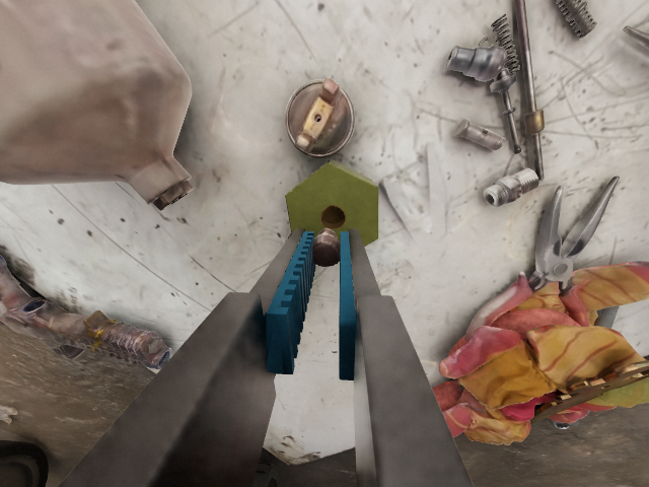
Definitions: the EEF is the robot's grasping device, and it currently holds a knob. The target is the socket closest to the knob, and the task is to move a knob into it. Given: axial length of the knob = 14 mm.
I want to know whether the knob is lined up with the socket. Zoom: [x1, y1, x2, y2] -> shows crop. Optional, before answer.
[290, 180, 400, 290]
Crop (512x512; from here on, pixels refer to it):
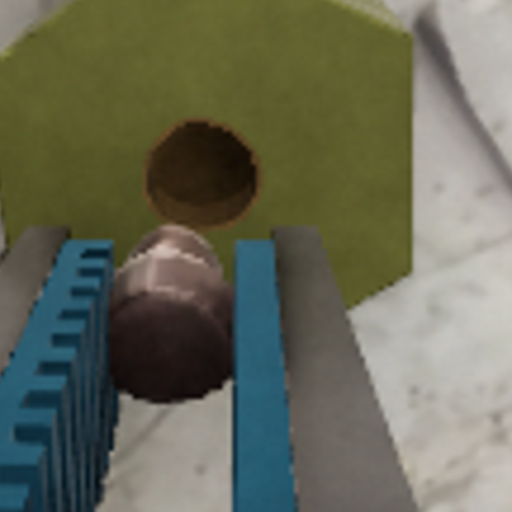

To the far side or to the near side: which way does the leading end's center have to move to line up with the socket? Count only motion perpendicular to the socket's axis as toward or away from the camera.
Far side

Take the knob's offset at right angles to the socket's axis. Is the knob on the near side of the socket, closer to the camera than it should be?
Yes

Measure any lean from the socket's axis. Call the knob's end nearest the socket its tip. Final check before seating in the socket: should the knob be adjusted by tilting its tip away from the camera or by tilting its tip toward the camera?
It should be adjusted by tilting its tip 8.6° away from the camera.

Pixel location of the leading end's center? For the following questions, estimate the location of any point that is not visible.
[174, 259]

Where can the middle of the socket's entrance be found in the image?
[200, 177]

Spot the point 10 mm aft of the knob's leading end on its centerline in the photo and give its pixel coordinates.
[168, 322]

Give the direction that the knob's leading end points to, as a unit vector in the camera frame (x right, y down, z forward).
[0.06, -0.54, 0.84]

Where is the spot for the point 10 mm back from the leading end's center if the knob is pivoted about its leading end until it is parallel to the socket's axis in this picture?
[167, 305]

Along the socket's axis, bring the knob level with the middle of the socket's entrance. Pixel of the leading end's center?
[188, 162]
